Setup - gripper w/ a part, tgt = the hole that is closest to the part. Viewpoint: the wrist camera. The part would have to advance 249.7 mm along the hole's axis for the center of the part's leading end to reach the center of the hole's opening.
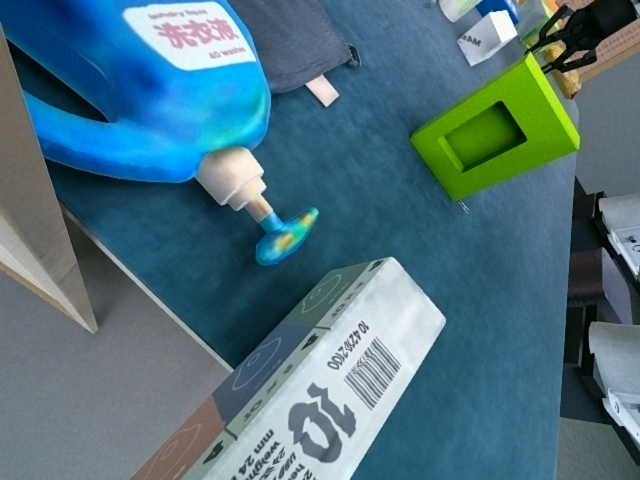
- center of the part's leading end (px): (382, 291)
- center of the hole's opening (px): (479, 140)
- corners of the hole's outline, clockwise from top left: (436, 139), (502, 98), (528, 141), (460, 174)
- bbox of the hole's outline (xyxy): [436, 98, 528, 174]
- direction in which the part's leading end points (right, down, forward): [0.64, -0.61, 0.46]
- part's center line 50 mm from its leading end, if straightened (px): (344, 354)
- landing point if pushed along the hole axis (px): (473, 137)

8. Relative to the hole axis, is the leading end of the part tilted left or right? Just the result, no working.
right

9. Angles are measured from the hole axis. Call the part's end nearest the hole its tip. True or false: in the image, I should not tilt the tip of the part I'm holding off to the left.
False

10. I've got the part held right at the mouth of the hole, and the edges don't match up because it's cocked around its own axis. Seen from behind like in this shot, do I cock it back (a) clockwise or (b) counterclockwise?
a

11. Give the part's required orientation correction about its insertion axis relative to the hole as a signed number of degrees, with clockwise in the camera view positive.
2°

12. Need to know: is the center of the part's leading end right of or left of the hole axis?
left

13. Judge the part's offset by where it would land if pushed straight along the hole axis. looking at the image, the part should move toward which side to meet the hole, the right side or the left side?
the right side

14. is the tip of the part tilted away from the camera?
no

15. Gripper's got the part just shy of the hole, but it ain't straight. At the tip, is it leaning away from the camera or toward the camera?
Toward

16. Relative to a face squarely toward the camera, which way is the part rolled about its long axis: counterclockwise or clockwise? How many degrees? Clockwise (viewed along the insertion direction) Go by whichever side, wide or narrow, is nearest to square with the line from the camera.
clockwise, 26 degrees
